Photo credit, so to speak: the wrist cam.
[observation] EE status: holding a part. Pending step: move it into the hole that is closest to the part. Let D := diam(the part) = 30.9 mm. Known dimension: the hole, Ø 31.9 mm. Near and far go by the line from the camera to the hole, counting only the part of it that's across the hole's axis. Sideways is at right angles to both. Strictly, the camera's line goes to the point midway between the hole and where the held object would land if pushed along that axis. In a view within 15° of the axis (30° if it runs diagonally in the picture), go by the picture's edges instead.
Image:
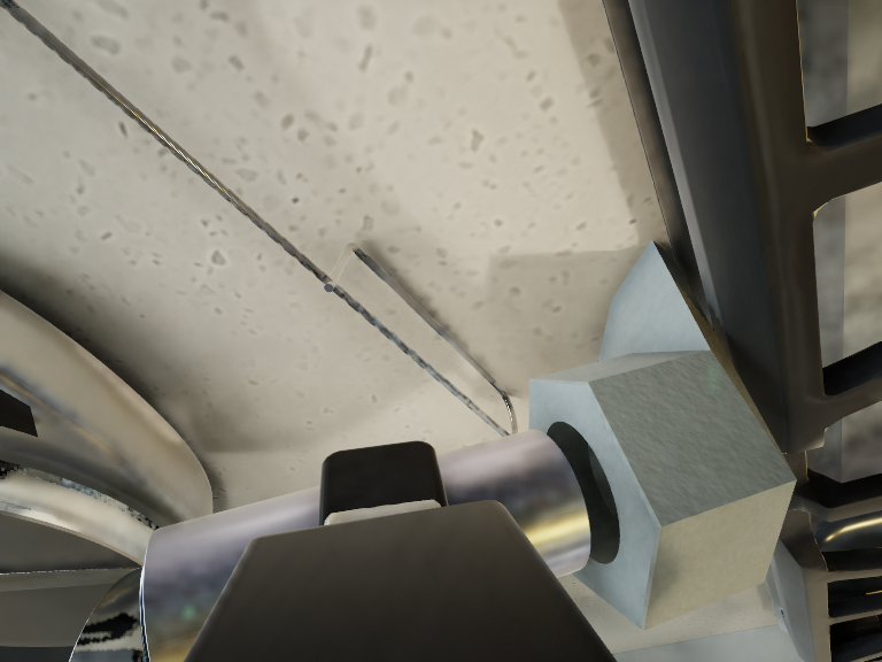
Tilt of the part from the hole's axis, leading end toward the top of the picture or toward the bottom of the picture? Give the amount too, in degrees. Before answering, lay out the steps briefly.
Leading end at [551, 497]
50 mm back along its center line: [327, 567]
If it were straight, that would be at [327, 568]
The difference has a component of 1.3 px toward the top of the picture
At about 5.37 px/mm, that's 1.3 / 5.37 = 0.2 mm
Its back end leans asin(0.2 / 50) = 0° that way
Answer: 0°

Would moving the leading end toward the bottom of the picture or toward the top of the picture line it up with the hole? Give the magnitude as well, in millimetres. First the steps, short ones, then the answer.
Leading end at [551, 497], hole at [578, 490]
Gap along the axis ≈ 6.7 mm
Pushed straight in, it lands at [578, 489]
Its miss has a component of 1.2 px toward the top of the picture
Scale that way ≈ 4.7 px/mm
Offset = 1.2 / 4.7 = 0.3 mm
Answer: down, 0.3 mm

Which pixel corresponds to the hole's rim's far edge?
[554, 498]

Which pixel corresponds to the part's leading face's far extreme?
[527, 505]

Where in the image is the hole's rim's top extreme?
[553, 423]

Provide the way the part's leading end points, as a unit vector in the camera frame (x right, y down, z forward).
[0.94, -0.18, 0.29]

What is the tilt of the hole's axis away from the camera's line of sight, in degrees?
67°

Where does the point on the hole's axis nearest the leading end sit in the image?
[551, 499]
